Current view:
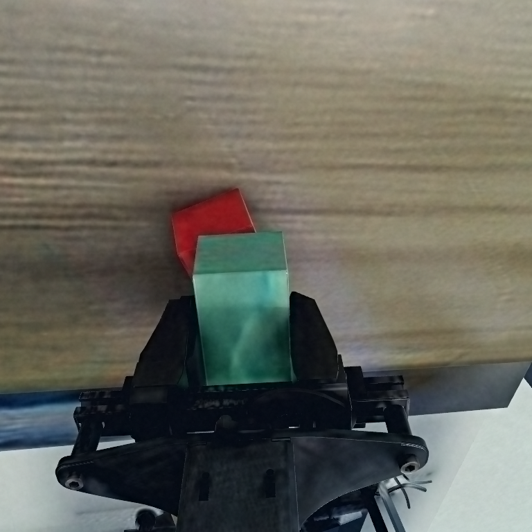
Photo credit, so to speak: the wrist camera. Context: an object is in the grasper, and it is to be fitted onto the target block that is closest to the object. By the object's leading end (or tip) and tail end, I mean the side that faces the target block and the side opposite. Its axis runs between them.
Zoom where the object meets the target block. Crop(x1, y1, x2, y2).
crop(80, 190, 340, 450)
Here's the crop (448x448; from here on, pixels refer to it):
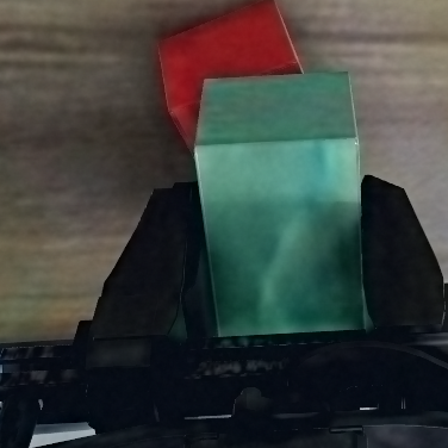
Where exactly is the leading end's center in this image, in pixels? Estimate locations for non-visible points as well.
(286,195)
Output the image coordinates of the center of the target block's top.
(280,184)
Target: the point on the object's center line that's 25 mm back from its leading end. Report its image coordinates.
(286,262)
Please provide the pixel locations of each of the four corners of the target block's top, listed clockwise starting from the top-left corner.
(166,112), (297,58), (376,246), (265,291)
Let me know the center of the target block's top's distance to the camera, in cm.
22.4 cm
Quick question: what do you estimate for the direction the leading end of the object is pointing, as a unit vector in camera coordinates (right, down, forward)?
[-0.03, -0.48, 0.88]
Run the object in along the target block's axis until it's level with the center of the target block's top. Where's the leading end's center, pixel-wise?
(280,175)
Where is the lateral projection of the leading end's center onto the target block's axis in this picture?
(286,205)
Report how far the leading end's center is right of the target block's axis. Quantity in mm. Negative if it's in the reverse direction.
+1
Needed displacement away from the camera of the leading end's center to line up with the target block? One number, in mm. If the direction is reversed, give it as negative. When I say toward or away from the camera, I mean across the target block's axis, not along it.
+3
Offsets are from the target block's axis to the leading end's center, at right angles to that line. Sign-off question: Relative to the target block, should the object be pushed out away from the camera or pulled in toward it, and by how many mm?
Out away from the camera, 3 mm
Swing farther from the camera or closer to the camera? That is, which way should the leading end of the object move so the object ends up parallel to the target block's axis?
closer
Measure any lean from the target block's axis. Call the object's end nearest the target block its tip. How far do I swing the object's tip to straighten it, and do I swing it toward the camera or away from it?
8.8°, toward the camera
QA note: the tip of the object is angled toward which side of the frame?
Right
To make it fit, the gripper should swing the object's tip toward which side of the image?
Left
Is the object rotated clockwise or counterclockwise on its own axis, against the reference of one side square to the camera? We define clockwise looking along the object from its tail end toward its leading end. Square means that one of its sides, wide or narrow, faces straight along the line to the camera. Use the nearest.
counterclockwise
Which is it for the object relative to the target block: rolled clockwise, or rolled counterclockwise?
clockwise
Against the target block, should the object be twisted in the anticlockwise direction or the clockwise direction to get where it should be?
anticlockwise
